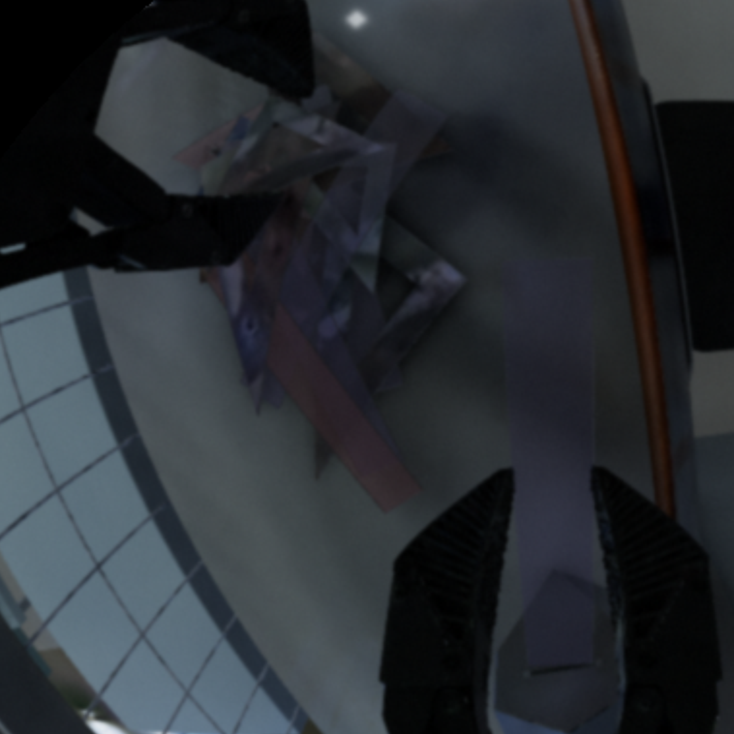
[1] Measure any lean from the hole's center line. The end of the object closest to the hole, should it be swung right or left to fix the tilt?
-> It should be swung right.

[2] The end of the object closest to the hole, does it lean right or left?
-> It leans left.

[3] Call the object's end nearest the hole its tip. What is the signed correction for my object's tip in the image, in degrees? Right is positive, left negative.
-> 9°

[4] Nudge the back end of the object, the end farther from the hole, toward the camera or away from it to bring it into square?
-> Toward the camera

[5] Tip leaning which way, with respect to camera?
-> Toward the camera.

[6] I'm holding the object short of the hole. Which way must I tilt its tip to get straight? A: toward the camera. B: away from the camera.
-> B
